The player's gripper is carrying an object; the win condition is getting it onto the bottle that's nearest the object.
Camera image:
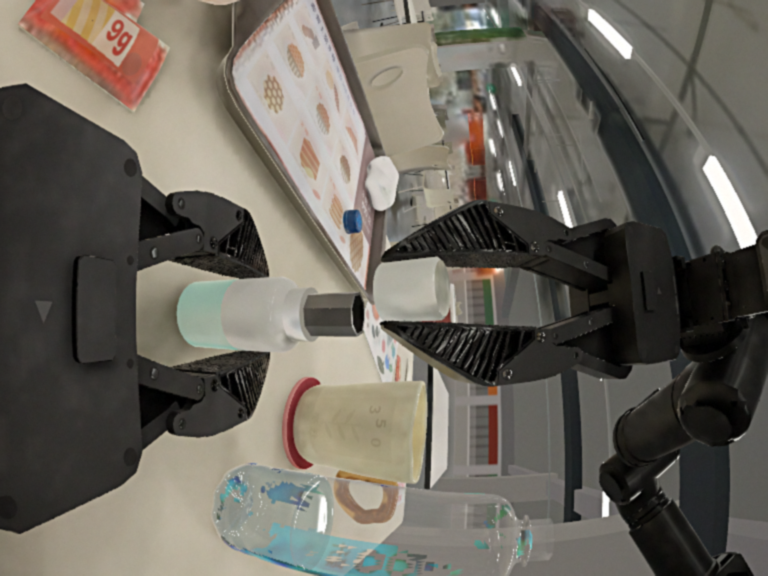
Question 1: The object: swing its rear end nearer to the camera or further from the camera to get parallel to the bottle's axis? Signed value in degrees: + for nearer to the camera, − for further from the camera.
-11
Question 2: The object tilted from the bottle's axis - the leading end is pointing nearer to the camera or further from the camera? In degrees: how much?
Further, 11 degrees
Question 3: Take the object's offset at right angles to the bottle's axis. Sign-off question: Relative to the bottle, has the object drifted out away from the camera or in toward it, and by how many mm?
In toward the camera, 3.3 mm
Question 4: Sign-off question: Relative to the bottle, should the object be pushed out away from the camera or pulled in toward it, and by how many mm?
Out away from the camera, 3.3 mm
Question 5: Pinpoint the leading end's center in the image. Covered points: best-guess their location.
x=386, y=292
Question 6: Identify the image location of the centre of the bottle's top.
x=358, y=314
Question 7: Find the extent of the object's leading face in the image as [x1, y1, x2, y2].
[372, 262, 398, 322]
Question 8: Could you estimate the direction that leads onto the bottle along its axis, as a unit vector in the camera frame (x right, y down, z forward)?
[-0.97, 0.04, 0.25]
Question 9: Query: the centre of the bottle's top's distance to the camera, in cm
16.6 cm
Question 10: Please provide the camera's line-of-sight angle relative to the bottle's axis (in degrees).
71 degrees
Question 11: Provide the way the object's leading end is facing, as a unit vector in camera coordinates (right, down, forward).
[-0.90, 0.08, 0.43]
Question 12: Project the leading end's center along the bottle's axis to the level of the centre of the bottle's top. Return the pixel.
x=355, y=293
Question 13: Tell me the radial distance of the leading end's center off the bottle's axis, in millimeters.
10.2 mm
